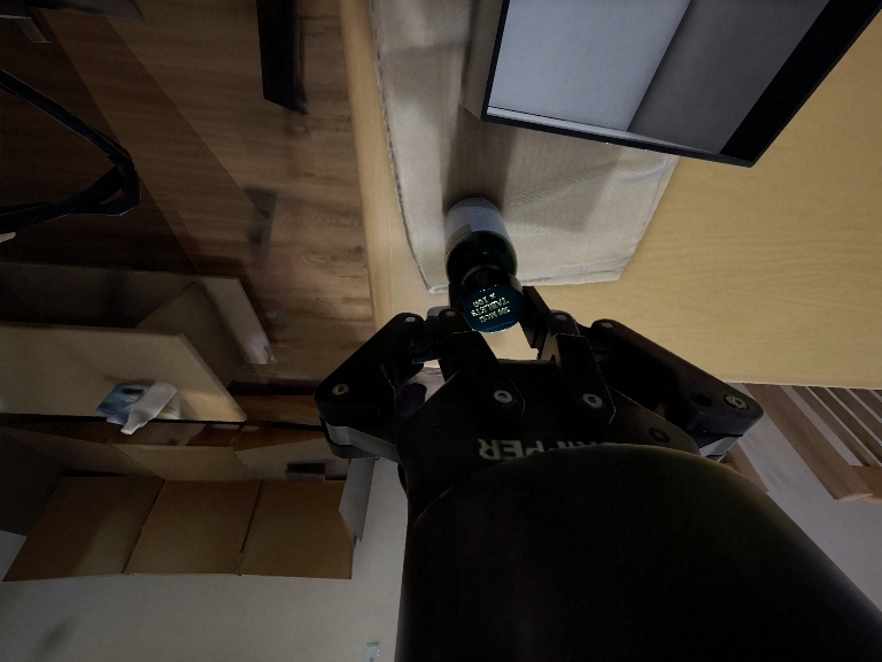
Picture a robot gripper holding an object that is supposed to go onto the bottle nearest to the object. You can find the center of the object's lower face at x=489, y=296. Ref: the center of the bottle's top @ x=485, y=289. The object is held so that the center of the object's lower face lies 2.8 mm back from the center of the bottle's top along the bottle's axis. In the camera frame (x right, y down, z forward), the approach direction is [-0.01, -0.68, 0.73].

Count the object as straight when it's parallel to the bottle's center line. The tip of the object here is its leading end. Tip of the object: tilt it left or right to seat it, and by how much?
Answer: Left by 3°
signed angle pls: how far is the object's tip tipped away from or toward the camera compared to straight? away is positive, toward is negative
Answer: -5°
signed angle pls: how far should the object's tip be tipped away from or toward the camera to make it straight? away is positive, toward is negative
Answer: +5°
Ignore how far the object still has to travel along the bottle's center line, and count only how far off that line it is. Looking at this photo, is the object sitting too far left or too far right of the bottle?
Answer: It's sitting too far right.
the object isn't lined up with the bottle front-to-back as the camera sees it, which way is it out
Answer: back, away from the camera
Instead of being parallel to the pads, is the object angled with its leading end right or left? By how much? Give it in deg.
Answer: Right, 1°
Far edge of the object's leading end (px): x=494, y=317
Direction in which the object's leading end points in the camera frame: [0.03, -0.75, 0.66]
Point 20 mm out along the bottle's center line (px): x=490, y=309
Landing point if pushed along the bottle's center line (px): x=489, y=293
